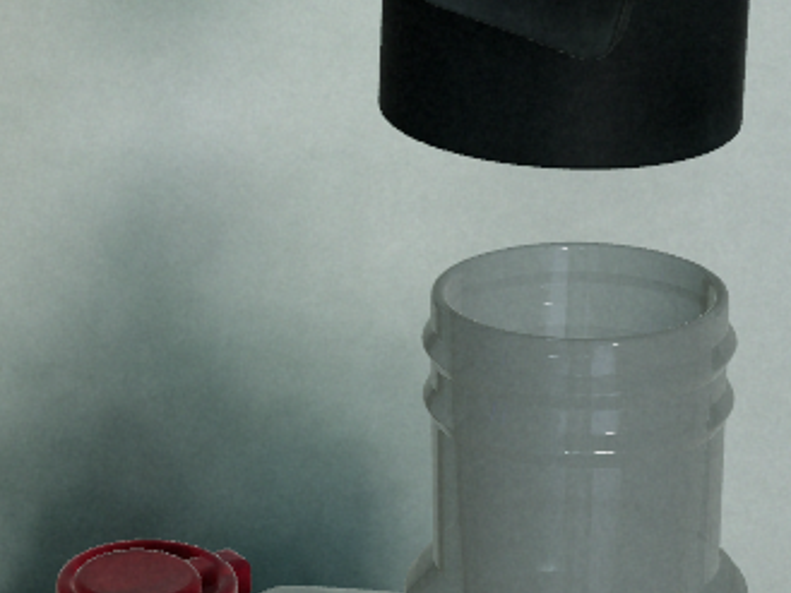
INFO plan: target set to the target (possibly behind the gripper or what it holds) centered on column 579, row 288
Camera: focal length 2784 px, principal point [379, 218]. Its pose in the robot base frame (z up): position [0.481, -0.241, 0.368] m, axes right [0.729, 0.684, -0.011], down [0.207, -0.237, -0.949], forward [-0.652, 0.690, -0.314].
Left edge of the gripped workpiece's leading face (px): [376, 105]
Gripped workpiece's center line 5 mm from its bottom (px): [561, 71]
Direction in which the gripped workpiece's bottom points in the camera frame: [-0.03, 0.94, 0.33]
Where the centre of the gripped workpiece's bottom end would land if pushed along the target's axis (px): [557, 288]
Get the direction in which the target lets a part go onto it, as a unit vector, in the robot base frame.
[0.00, 0.00, -1.00]
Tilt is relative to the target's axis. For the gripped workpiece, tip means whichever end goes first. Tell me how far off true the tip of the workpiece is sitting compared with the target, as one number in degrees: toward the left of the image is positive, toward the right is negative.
2.4°
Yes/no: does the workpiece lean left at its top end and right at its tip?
no
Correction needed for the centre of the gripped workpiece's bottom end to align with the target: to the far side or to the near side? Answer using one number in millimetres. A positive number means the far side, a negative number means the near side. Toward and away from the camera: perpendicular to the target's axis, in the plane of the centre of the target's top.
0.3
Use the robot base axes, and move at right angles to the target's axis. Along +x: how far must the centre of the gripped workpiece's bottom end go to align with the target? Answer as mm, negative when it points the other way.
1.7
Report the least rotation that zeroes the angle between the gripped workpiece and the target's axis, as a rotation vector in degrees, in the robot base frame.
[1, -2, 0]
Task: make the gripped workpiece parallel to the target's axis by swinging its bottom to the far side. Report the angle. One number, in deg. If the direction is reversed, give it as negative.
-0.7
